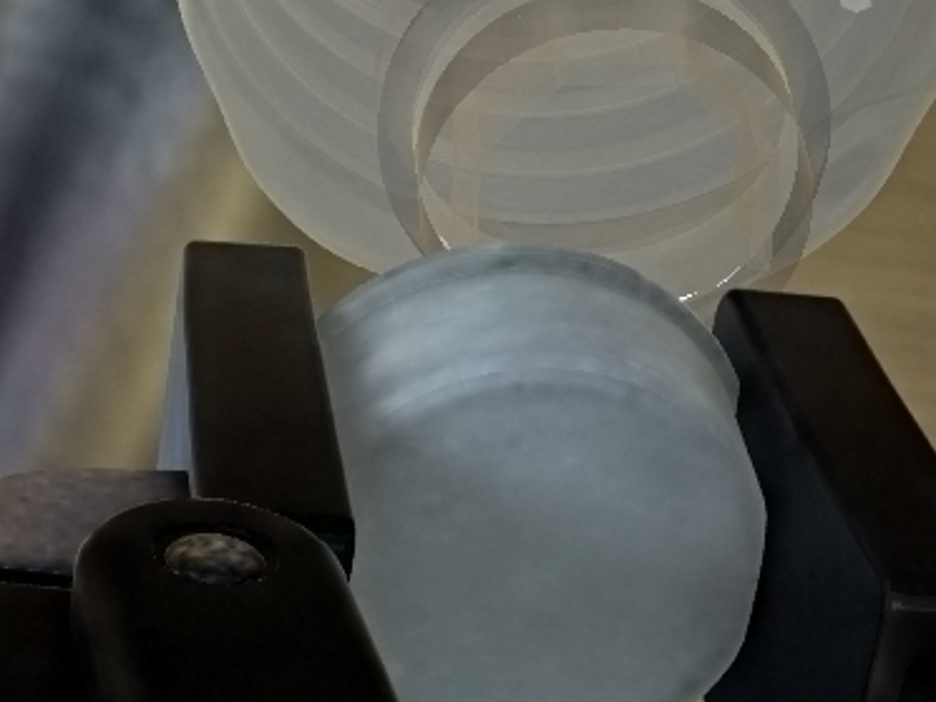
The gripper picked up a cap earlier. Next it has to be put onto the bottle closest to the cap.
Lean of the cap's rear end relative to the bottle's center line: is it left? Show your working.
Leading end at (498, 464)
10 mm back along its center line: (522, 558)
If it were straight, that would be at (505, 562)
The difference has a component of 16.8 px right
At about 18.49 px/mm, that's 16.8 / 18.49 = 0.9 mm
Its rear end leans asin(0.9 / 10) = 5° that way, so its leading end points left
Answer: no
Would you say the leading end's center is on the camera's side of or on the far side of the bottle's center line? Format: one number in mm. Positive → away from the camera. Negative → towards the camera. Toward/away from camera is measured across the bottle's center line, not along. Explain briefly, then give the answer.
Leading end at (498, 464), bottle at (615, 209)
Gap along the axis ≈ 25.2 mm
Pushed straight on, it lands at (481, 258)
Its miss has a component of 33.0 px away from the camera
Scale that way ≈ 13.6 px/mm
Offset = 33.0 / 13.6 = 2.4 mm
Answer: +2.4
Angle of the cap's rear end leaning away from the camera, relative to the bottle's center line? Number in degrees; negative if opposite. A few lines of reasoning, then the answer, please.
If it were straight, the cap would be seen about 32° from end-on
It's seen about 32° from end-on
Its rear end leans 32 - 32 = 0°
Answer: 0
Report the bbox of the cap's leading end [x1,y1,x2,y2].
[248, 240, 749, 672]
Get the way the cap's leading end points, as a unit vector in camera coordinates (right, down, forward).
[-0.01, -0.42, 0.91]
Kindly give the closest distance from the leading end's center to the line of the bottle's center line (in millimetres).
9.3 mm
